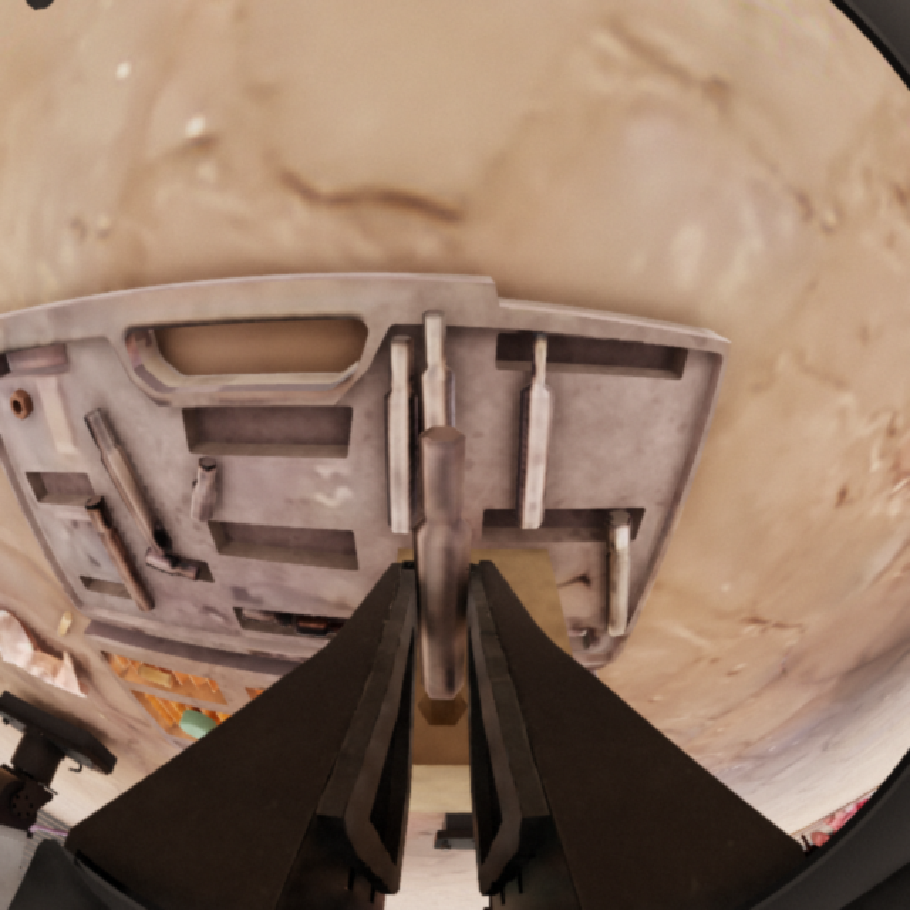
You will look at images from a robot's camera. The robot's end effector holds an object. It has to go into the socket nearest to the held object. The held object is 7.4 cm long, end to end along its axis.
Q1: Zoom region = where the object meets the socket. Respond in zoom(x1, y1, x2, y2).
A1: zoom(290, 600, 490, 800)
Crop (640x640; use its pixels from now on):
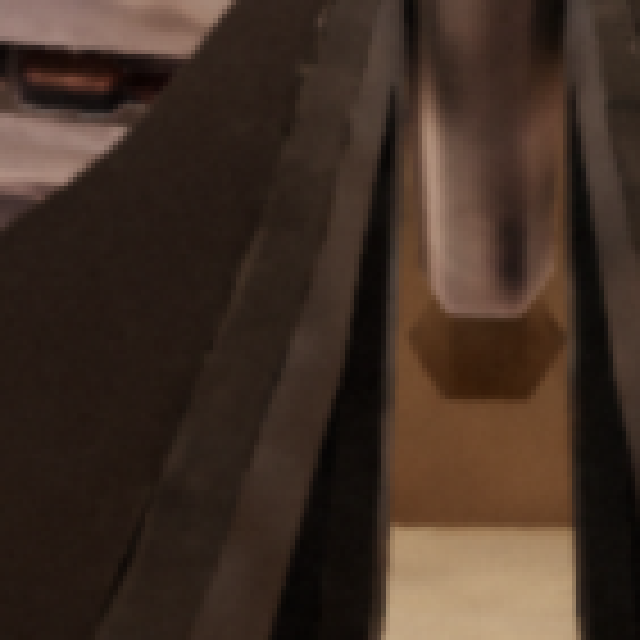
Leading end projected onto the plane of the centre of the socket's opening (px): [485, 368]
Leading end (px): [485, 272]
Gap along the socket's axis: 18.5 mm
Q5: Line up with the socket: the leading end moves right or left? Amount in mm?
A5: Right, 0.1 mm
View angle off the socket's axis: 28 deg
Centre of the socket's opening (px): [486, 338]
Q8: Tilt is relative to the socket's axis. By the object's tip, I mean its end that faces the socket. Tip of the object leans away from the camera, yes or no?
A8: No
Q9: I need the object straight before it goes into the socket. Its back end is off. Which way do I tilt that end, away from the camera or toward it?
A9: Toward the camera.
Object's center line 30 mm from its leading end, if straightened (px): [486, 51]
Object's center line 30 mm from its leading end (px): [485, 42]
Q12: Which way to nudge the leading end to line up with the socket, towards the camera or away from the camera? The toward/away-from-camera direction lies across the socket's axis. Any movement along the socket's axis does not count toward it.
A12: Away
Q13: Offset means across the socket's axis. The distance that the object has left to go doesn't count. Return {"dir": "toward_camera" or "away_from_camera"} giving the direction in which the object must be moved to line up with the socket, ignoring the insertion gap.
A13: {"dir": "away_from_camera"}
